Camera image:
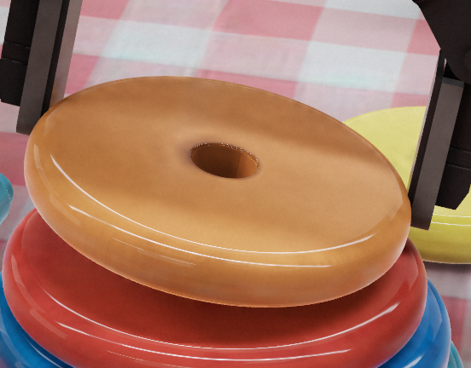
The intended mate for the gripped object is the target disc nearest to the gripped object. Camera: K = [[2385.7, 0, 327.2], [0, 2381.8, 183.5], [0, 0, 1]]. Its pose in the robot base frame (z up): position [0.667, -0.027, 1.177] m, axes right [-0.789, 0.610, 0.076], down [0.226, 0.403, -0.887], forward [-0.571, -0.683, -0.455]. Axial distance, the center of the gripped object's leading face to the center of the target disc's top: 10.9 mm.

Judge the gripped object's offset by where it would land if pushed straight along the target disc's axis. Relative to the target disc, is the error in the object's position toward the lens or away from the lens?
Toward the lens

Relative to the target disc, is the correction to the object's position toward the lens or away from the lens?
Away from the lens

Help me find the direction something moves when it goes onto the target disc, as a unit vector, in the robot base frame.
[0.00, 0.00, -1.00]

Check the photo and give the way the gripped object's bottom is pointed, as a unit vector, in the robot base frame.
[0.09, -0.10, -0.99]

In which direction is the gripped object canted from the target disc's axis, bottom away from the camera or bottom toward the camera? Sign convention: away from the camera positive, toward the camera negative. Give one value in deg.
2

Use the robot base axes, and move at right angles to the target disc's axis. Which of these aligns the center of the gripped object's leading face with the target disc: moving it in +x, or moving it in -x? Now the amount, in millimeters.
-x, 1.6 mm

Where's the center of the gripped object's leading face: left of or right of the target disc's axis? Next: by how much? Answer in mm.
Left, 1.3 mm

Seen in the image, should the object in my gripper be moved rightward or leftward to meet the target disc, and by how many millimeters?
Rightward, 1.3 mm

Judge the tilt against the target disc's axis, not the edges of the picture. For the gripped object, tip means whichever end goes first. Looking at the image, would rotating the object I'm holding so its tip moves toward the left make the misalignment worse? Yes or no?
Yes

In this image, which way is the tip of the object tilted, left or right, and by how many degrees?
Left, 7 degrees

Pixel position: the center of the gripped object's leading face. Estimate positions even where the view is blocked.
(214, 209)

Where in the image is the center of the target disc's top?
(217, 249)

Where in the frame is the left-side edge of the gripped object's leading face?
(29, 177)

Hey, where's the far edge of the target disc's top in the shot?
(222, 158)

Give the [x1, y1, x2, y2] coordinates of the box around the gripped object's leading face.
[28, 118, 395, 312]

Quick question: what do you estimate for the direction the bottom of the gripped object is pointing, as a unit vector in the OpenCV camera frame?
[-0.20, 0.86, 0.47]

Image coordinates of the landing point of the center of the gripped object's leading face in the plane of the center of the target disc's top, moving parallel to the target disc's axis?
(211, 251)
